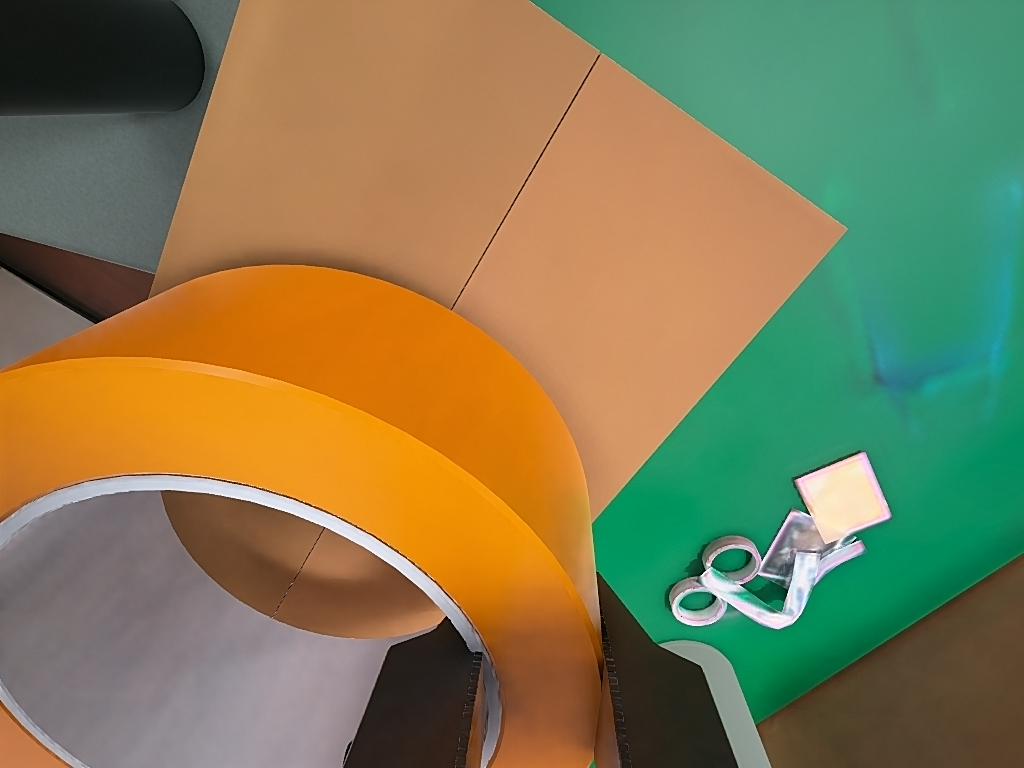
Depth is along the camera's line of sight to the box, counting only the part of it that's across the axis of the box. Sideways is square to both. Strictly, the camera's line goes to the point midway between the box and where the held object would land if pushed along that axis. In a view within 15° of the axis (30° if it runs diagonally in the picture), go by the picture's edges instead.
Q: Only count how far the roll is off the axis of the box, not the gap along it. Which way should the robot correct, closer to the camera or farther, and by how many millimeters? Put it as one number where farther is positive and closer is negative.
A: +7.3 mm
